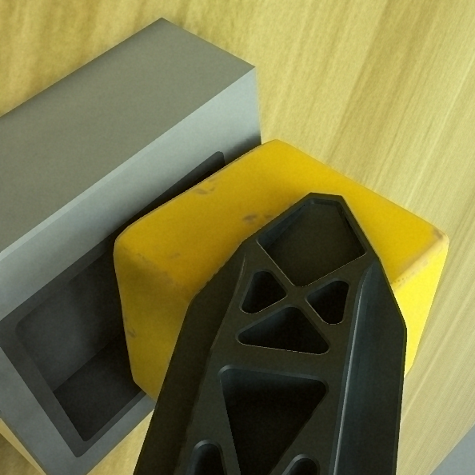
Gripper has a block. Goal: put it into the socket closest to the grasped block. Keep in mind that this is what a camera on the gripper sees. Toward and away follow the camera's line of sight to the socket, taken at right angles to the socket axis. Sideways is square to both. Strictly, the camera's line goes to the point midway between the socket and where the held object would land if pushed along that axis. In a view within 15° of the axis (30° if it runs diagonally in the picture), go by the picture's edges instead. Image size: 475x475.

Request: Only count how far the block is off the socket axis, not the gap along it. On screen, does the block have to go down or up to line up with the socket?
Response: Down

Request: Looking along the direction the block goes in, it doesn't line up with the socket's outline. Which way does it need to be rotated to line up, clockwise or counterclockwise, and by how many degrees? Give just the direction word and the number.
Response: counterclockwise 8.5
